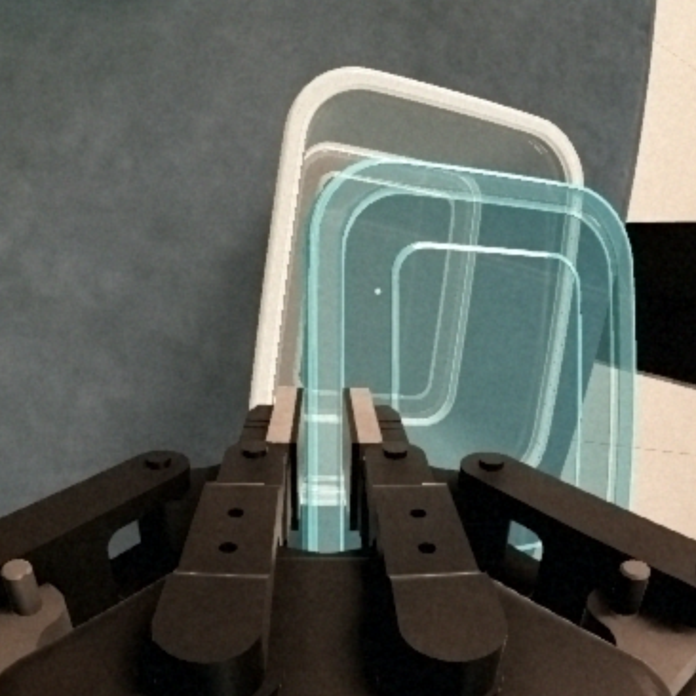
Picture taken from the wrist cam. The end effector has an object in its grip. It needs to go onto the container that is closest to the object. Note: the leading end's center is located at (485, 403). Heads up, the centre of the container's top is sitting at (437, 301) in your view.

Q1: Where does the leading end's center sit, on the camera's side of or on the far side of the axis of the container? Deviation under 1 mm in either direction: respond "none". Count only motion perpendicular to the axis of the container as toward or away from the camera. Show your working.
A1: Leading end at (485, 403), container at (437, 301)
Gap along the axis ≈ 20.6 mm
Pushed straight on, it lands at (454, 389)
Its miss has a component of 43.2 px away from the camera
Scale that way ≈ 2.55 px/mm
Offset = 43.2 / 2.55 = 16.9 mm
Final answer: far side
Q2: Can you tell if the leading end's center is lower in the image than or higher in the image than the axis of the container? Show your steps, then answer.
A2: Leading end at (485, 403), container at (437, 301)
Gap along the axis ≈ 20.6 mm
Pushed straight on, it lands at (454, 389)
Its miss has a component of 78.5 px down in the image
Scale that way ≈ 2.96 px/mm
Offset = 78.5 / 2.96 = 26.5 mm
Final answer: lower
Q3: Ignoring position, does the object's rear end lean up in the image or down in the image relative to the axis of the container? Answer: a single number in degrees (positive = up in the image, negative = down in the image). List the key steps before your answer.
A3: Leading end at (485, 403)
10 mm back along its center line: (502, 405)
If it were straight, that would be at (502, 411)
The difference has a component of 5.2 px up in the image
At about 3.31 px/mm, that's 5.2 / 3.31 = 1.6 mm
Its rear end leans asin(1.6 / 10) = 9° that way, so its leading end points down in the image
Final answer: 9
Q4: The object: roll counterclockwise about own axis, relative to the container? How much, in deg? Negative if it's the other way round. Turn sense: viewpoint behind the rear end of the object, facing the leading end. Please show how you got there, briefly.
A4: Across its leading end, its midline runs from (476, 617) to (481, 176)
Matched to the container, that would run from (462, 620) to (495, 179)
So it's rolled about 4° counterclockwise
Final answer: 4
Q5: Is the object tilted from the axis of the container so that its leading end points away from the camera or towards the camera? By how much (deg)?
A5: 4 degrees away
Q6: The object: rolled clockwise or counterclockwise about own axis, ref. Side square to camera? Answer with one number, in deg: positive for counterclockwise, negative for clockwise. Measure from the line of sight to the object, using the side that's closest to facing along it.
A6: 9
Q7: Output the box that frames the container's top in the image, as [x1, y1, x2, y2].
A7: [248, 68, 585, 507]
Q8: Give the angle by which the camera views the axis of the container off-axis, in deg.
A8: 28
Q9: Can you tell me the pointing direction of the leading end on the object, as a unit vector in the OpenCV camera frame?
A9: [-0.30, 0.07, 0.95]
